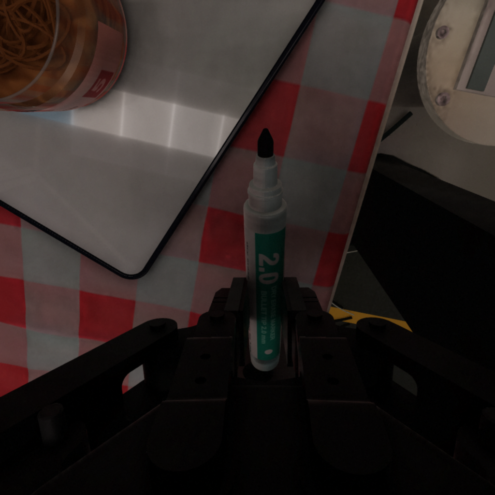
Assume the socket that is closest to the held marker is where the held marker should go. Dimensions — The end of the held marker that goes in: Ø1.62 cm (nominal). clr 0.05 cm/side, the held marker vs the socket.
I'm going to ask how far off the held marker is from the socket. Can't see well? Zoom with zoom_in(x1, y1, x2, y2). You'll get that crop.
zoom_in(190, 250, 350, 410)
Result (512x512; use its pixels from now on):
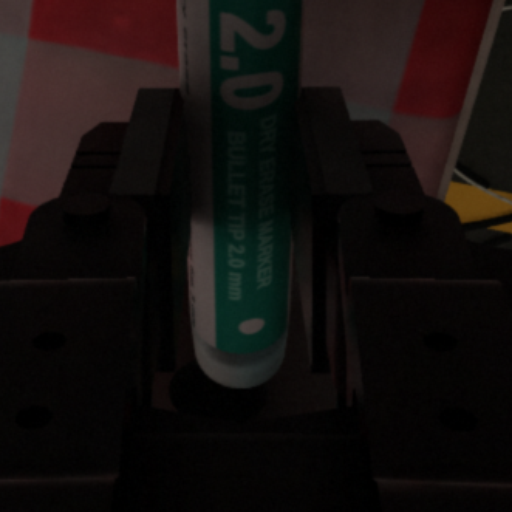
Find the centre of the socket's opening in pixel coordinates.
[218, 389]
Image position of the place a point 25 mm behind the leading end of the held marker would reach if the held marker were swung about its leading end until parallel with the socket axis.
[241, 227]
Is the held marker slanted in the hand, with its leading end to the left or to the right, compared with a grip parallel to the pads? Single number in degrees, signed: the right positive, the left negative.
-1
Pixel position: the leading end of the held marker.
[239, 351]
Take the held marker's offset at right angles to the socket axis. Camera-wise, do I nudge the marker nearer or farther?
nearer
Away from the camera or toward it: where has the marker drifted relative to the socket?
Away from it
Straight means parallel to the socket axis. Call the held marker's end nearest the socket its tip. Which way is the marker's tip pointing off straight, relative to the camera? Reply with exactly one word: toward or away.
away
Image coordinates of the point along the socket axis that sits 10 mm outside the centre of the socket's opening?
[218, 342]
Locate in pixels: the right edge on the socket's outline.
[268, 391]
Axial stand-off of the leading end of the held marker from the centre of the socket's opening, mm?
6.9 mm
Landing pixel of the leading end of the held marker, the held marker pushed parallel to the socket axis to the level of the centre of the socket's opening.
[239, 383]
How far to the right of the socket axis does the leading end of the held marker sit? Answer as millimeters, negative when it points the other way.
3.6
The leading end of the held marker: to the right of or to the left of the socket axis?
Right
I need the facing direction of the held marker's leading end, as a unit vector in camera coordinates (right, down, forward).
[0.03, 0.78, 0.63]
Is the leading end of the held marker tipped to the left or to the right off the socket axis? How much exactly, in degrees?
1° right
